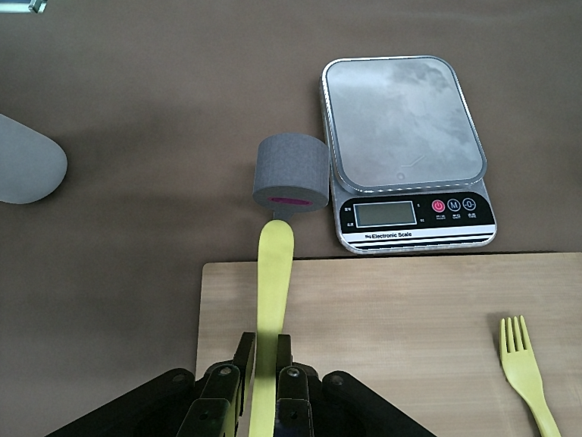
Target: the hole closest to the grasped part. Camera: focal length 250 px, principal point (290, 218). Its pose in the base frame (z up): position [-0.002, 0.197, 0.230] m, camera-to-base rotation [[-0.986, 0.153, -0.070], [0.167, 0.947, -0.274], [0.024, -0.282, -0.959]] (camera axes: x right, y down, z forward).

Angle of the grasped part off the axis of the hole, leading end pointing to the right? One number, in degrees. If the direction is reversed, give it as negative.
0

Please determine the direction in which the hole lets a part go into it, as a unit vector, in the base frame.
[-0.23, -0.97, 0.00]

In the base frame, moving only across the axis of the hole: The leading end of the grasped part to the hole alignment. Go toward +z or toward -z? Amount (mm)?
+z, 6.2 mm

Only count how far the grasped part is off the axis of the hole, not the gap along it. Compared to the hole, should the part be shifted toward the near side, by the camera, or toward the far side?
Toward the near side, 6.4 mm.

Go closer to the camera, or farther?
Closer.

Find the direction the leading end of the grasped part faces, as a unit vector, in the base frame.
[-0.24, -0.97, -0.02]

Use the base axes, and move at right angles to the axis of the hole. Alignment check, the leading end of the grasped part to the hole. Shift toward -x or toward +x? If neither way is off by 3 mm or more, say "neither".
-x

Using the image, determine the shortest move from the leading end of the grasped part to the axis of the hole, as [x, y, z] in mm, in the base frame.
[-6.9, 1.6, 6.2]

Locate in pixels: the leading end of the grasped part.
(278, 220)

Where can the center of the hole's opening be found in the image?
(290, 201)

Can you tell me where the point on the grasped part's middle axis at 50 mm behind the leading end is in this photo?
(271, 296)

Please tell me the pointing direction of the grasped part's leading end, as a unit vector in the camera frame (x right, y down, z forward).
[0.07, -0.95, 0.30]

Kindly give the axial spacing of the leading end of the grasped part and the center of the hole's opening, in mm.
12.1 mm

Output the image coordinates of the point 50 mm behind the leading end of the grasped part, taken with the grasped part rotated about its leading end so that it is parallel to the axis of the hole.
(272, 296)

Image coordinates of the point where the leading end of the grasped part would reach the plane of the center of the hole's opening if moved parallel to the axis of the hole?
(280, 203)
